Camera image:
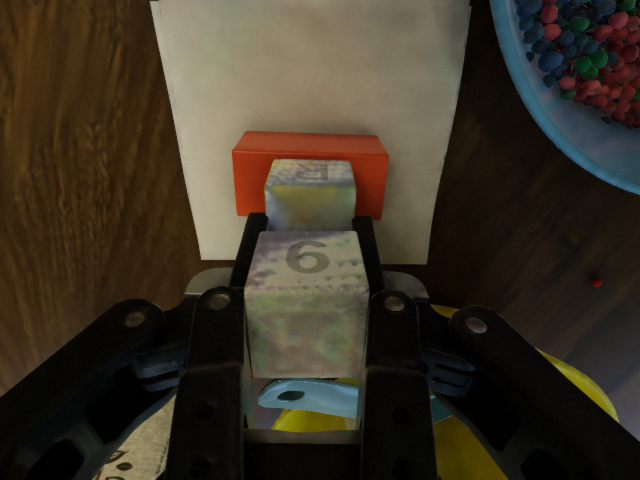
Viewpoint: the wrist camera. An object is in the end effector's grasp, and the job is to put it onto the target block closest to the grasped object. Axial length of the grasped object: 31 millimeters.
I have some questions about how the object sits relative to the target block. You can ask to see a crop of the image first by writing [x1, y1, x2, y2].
[180, 120, 420, 360]
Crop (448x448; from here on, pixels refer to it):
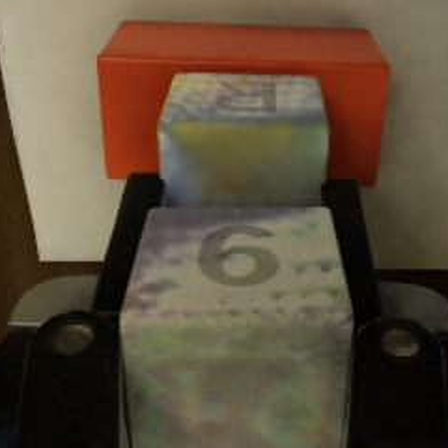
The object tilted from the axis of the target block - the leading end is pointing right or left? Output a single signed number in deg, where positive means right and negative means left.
0
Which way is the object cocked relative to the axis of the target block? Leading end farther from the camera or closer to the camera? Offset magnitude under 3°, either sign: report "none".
none
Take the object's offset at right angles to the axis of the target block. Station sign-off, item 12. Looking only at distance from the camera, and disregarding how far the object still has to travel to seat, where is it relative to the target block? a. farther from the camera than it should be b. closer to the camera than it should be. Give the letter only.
a
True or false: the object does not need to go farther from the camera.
True
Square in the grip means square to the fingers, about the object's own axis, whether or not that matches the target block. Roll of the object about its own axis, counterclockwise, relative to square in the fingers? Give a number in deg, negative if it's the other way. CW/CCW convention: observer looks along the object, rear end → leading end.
1
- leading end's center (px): [239, 281]
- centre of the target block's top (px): [242, 202]
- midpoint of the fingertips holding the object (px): [241, 215]
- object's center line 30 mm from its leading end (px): [237, 405]
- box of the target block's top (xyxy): [155, 123, 331, 272]
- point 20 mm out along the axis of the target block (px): [240, 261]
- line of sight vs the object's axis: 33°
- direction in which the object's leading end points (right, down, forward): [-0.01, -0.48, 0.88]
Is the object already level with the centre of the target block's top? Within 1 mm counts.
no
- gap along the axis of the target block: 12 mm
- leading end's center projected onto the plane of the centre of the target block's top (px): [241, 247]
